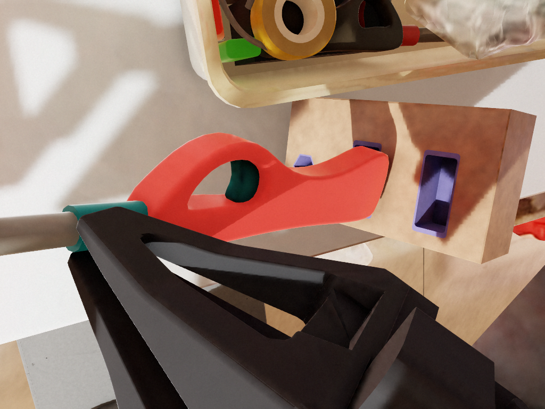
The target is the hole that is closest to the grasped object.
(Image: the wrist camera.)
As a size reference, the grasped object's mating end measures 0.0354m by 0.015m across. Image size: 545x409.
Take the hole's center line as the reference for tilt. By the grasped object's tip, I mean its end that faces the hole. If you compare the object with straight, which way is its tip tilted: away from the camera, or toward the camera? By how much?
Away from the camera, 5 degrees
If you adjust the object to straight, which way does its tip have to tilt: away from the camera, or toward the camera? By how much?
Toward the camera, 5 degrees
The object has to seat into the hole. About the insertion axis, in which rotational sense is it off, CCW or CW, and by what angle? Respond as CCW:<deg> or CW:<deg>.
CW:8
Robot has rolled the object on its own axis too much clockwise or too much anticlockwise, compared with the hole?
clockwise
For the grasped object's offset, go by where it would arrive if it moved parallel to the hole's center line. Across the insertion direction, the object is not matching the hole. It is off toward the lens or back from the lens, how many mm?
Toward the lens, 10.4 mm.
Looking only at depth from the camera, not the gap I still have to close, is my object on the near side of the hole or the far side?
It's on the near side.
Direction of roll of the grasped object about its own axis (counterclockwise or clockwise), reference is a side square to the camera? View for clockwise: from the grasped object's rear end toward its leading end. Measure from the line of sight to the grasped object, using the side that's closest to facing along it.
clockwise
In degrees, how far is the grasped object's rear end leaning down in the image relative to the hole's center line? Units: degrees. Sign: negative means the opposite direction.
1
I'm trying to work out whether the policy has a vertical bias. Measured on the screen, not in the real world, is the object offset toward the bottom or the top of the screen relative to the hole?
Bottom
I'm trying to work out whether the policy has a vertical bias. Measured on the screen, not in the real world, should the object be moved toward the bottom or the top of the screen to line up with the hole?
Top
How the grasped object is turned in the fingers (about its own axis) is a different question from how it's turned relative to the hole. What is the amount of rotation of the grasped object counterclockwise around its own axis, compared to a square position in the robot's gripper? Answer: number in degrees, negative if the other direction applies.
16
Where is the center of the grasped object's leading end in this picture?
x=372, y=181
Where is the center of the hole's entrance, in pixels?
x=362, y=179
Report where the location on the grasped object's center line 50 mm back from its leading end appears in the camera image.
x=319, y=185
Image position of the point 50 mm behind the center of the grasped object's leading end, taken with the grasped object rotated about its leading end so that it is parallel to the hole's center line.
x=311, y=184
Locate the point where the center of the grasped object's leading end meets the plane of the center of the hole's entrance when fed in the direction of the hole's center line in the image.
x=378, y=181
